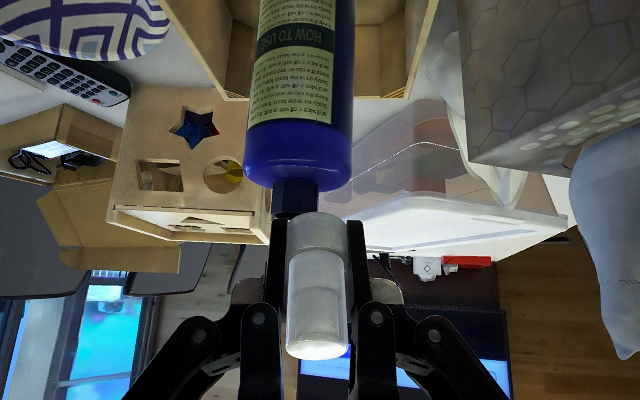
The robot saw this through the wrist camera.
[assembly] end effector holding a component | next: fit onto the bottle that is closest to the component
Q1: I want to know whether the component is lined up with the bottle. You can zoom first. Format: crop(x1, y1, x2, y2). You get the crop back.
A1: crop(220, 170, 420, 370)
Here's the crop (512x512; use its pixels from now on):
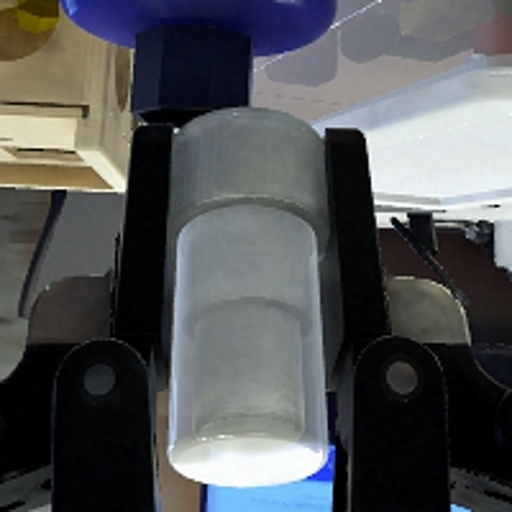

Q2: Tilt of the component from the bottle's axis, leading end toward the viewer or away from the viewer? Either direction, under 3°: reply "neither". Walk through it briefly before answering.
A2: If it were straight, the component would be seen about 81° from end-on
It's seen about 53° from end-on
Its tail end leans 81 - 53 = 28° toward the viewer, so its leading end points away from the viewer
Final answer: away

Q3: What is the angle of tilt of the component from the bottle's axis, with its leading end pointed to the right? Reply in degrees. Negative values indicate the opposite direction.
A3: -2
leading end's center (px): (246, 157)
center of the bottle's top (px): (191, 119)
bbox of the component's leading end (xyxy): [166, 106, 326, 202]
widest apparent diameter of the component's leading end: 160 px
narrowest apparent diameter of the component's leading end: 96 px
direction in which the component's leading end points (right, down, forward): [-0.01, -0.74, 0.67]
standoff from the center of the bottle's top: 6.8 mm
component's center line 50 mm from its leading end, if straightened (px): (232, 468)
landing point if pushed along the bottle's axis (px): (248, 119)
